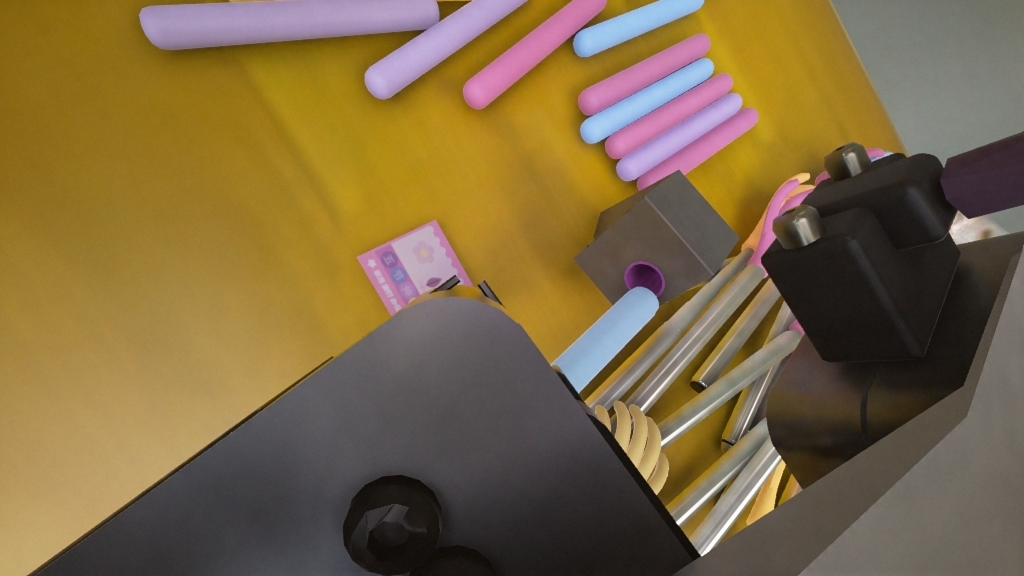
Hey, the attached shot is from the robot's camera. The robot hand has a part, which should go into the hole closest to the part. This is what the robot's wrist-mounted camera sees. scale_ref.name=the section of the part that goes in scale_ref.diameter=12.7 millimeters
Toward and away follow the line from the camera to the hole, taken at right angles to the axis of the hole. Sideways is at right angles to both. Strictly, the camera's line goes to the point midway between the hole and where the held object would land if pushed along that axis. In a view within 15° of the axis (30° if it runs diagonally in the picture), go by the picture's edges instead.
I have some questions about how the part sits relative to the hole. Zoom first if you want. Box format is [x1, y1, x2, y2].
[550, 230, 700, 380]
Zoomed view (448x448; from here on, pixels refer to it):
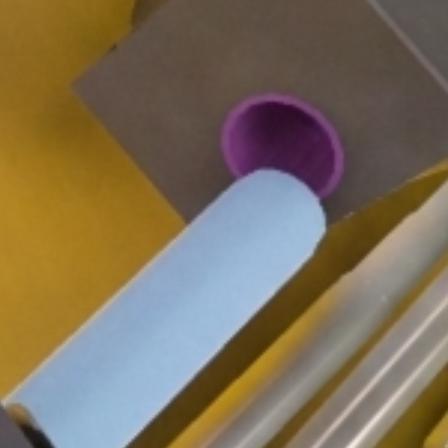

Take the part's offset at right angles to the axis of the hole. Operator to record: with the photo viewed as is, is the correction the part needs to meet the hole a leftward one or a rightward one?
Leftward

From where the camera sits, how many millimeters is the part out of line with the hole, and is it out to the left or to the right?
5 mm, to the right

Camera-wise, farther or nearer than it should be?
Farther

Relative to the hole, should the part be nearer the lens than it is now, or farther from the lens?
Nearer

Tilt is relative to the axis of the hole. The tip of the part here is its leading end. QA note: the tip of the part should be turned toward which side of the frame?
Left

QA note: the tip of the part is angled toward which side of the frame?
Right

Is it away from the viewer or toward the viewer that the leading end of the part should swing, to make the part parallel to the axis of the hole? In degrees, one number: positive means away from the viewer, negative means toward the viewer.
17

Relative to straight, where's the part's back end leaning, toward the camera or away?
It's leaning away from the camera.

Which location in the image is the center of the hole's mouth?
(280, 151)

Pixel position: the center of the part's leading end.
(288, 203)

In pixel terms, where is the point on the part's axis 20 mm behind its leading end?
(188, 300)

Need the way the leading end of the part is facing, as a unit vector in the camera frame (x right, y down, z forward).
[0.72, -0.57, 0.40]

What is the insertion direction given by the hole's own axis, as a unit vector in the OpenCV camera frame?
[0.61, -0.45, 0.65]

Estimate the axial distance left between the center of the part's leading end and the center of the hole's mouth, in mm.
5

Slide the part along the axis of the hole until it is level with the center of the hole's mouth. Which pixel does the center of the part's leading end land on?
(304, 184)
